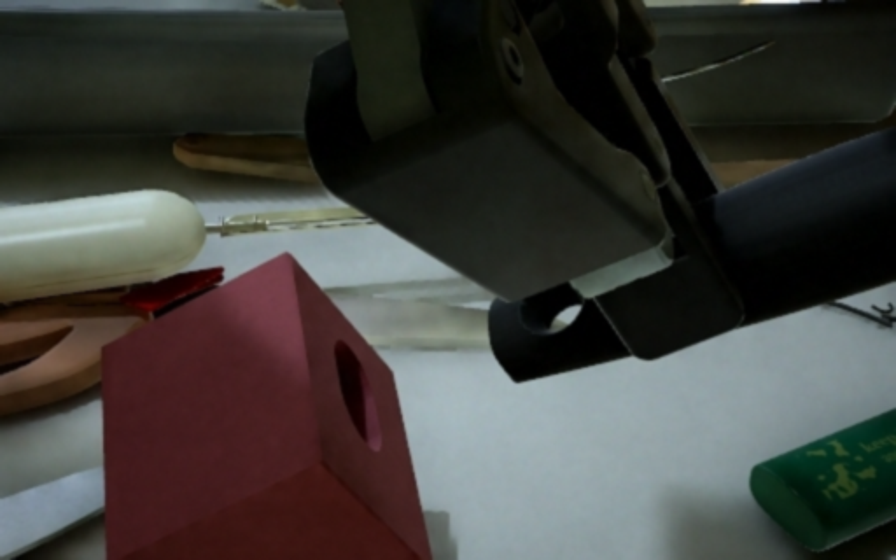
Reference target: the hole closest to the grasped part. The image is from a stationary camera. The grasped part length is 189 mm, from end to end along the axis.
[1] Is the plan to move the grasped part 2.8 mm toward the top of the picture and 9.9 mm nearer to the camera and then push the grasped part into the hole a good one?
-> Not yet. Tilt the grasped part's back end 6 degrees toward the top of the picture and 7 degrees further from the camera, pivoting on its leading end. Then make that move, and push it straight in.

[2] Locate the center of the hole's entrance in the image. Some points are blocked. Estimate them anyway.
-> (357, 394)

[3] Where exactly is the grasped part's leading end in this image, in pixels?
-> (498, 341)

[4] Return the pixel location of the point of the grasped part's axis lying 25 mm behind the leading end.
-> (616, 299)

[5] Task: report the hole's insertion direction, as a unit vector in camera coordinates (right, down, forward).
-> [-0.88, 0.44, 0.20]

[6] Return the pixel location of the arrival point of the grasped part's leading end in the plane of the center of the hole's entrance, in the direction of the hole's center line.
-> (377, 401)

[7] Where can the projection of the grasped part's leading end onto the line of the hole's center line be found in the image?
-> (483, 333)

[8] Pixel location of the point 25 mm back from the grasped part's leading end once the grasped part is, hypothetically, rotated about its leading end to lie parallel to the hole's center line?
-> (613, 285)
